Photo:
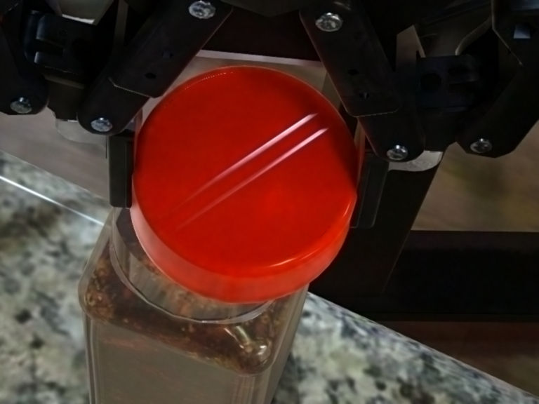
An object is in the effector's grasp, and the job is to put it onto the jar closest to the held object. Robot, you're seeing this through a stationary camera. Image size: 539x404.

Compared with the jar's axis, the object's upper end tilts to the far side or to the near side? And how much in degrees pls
3 deg to the near side
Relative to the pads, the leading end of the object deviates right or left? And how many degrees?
1 deg left
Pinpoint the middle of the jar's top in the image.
(211, 198)
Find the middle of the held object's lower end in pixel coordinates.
(241, 197)
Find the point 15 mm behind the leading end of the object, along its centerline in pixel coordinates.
(245, 176)
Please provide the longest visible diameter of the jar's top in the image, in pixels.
198
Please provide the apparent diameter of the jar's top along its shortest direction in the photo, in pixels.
179
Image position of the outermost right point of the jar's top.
(309, 213)
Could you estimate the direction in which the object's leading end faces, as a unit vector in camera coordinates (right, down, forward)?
[-0.08, 0.35, 0.93]
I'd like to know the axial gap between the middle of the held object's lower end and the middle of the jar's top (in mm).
2.4
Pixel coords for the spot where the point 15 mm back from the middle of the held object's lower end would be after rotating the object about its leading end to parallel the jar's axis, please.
(245, 173)
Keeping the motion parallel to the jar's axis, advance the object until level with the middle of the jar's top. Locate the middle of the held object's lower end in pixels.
(240, 201)
